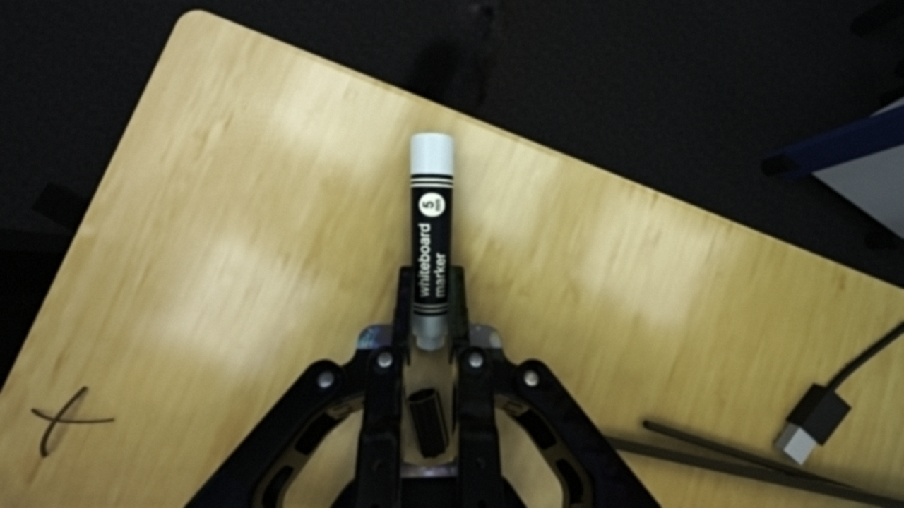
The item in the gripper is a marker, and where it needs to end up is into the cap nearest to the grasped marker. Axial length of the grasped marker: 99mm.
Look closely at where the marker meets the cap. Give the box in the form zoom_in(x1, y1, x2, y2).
zoom_in(360, 260, 540, 440)
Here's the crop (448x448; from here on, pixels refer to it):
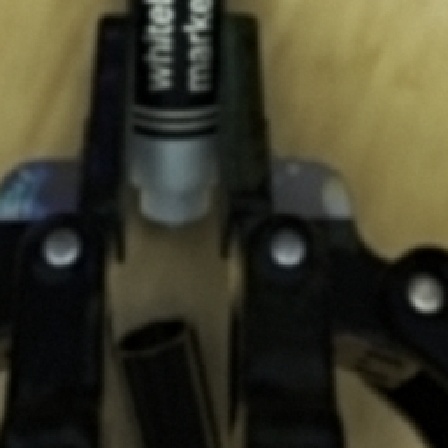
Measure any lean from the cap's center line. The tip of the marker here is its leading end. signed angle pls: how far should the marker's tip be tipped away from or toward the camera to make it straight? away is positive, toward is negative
-13.5°
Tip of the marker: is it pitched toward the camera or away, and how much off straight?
Away, 13.5°
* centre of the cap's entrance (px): (152, 335)
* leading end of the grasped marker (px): (174, 228)
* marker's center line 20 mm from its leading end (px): (175, 129)
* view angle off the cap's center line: 70.3 degrees
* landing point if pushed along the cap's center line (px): (197, 322)
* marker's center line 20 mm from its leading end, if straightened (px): (149, 127)
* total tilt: 18.6 degrees
